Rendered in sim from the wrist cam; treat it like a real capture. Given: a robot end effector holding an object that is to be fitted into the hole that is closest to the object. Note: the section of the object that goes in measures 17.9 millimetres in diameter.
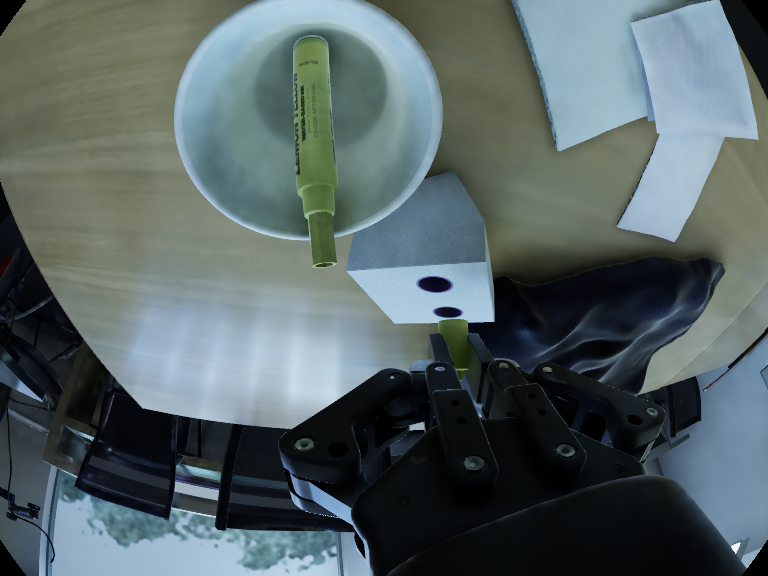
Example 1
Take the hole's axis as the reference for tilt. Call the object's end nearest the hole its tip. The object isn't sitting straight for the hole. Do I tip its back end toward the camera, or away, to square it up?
Toward
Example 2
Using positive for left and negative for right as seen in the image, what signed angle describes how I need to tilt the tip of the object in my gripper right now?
-4.9°
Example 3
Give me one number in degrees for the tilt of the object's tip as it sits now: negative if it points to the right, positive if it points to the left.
+4.9°
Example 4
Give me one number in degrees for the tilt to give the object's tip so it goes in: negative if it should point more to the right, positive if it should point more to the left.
-4.9°
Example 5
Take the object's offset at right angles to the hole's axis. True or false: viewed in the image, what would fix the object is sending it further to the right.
False
